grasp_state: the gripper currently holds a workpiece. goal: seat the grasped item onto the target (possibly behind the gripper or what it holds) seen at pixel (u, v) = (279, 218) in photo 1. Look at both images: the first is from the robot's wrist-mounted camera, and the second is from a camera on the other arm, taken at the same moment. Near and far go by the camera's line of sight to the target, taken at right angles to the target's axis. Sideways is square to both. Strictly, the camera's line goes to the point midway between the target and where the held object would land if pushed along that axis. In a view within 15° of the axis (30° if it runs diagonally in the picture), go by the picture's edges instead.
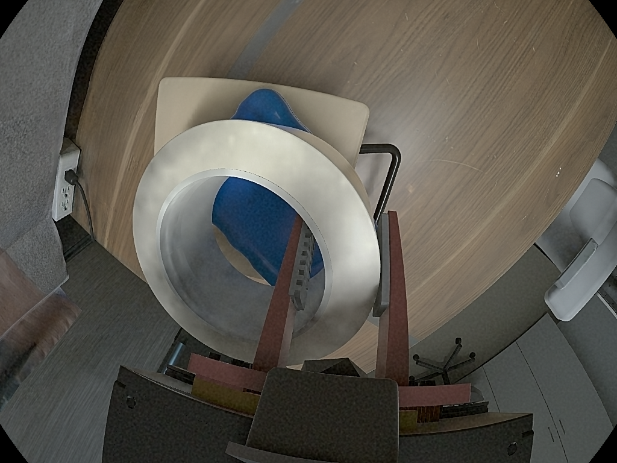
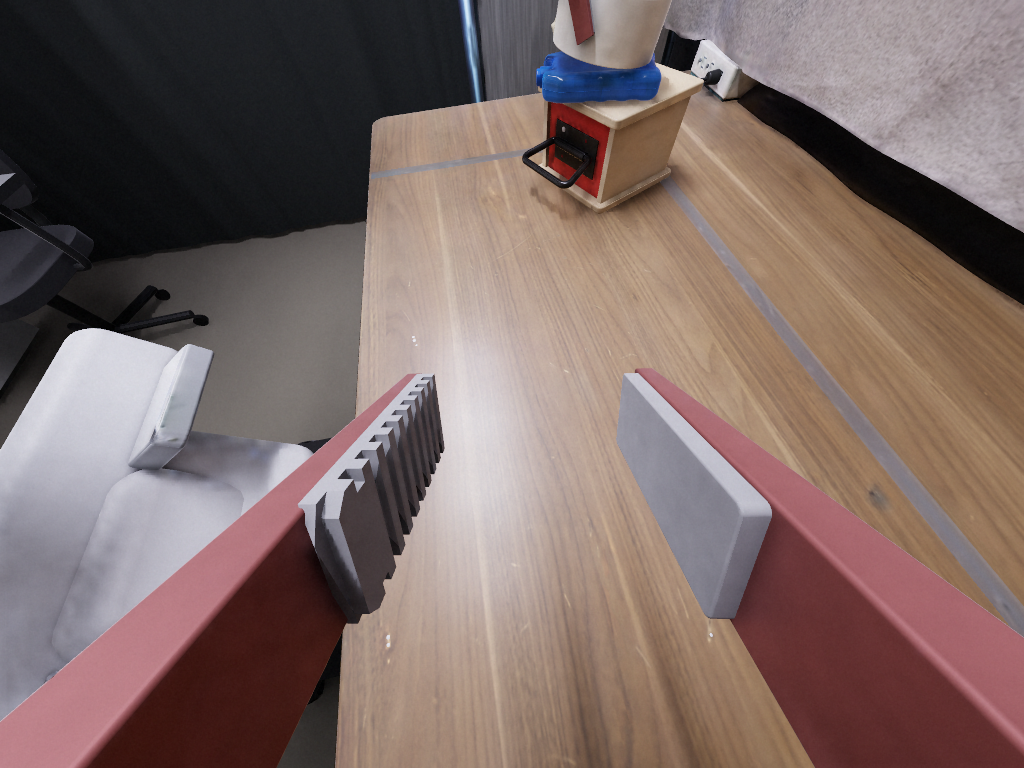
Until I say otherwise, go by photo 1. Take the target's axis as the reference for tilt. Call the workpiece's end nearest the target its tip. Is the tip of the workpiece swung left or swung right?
It's swung right.
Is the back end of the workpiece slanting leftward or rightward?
It slants leftward.
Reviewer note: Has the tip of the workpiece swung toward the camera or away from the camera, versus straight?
The tip has swung 3° away from the camera.
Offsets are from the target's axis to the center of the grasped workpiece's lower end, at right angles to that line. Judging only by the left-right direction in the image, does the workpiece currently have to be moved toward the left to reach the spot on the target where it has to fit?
No
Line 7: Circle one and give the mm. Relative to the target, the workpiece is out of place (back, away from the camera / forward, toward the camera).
Back, away from the camera, 5.4 mm
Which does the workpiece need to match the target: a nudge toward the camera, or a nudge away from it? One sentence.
It needs a nudge toward the camera.
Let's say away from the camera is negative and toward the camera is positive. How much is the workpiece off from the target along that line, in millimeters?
-5.4 mm
